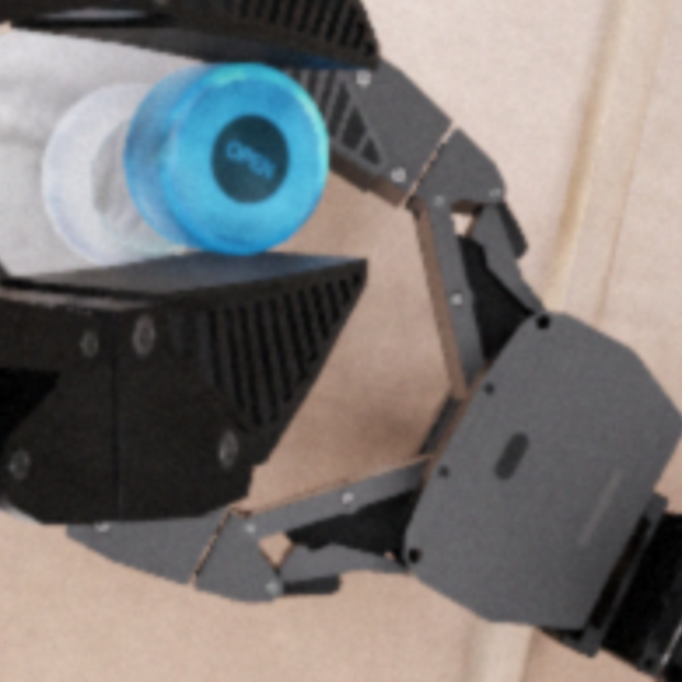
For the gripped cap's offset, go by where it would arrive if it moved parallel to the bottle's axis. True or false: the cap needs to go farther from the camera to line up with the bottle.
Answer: False
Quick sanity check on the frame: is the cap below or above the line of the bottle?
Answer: Above
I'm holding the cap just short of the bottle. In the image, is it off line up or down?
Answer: up
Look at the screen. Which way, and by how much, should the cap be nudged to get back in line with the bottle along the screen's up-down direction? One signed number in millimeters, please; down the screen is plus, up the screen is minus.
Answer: +5.3 mm
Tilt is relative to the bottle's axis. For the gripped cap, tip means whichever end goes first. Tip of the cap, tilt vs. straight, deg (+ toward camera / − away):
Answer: 6°
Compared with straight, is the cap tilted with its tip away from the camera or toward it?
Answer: It's tilted with its tip toward the camera.
